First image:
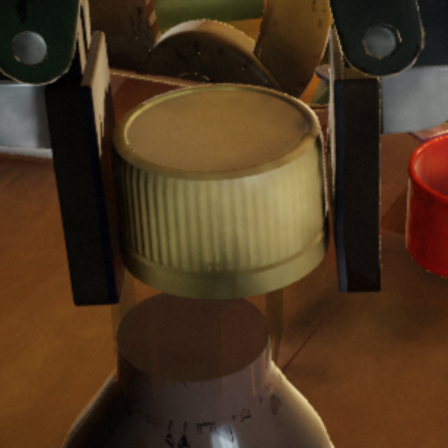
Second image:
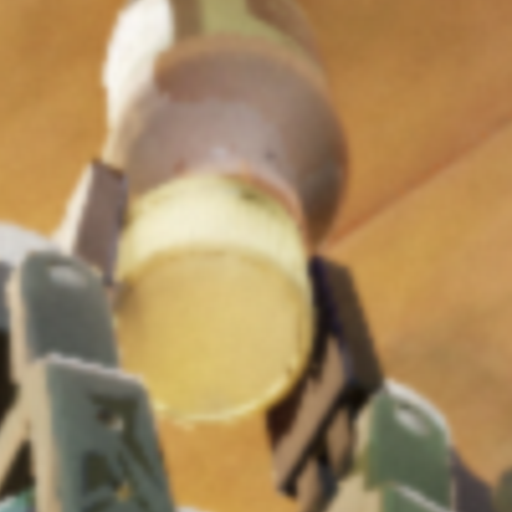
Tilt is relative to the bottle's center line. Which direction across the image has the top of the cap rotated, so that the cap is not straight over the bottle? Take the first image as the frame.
Left
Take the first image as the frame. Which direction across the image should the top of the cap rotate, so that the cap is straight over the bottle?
Right
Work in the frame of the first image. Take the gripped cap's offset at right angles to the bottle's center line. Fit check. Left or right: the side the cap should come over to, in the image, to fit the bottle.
Left
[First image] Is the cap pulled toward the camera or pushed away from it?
pushed
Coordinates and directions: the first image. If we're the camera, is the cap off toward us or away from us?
away from us
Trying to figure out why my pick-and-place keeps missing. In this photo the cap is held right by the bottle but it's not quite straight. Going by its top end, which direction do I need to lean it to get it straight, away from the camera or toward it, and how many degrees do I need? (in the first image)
Toward the camera, 3.8°
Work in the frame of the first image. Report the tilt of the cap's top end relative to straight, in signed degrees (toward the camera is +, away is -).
-3.8°
